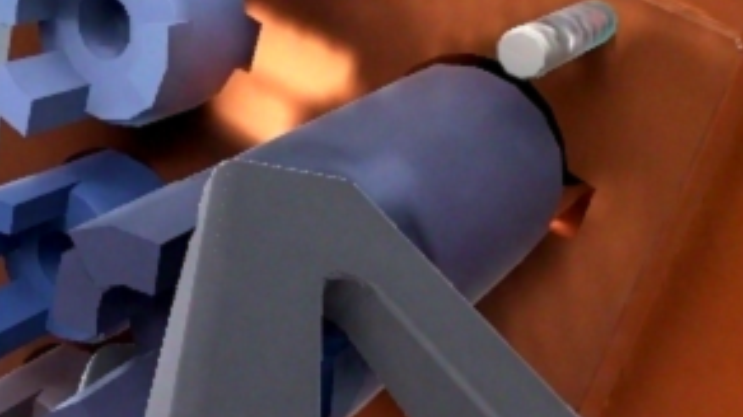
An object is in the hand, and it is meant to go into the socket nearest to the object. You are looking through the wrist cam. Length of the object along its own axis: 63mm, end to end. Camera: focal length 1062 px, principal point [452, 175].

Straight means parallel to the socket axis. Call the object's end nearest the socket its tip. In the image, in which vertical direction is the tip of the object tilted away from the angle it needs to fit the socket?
Up
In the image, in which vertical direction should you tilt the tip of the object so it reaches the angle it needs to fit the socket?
Down
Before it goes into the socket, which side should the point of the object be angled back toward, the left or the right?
It should be angled back toward the left.
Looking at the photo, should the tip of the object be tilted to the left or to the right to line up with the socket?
To the left.
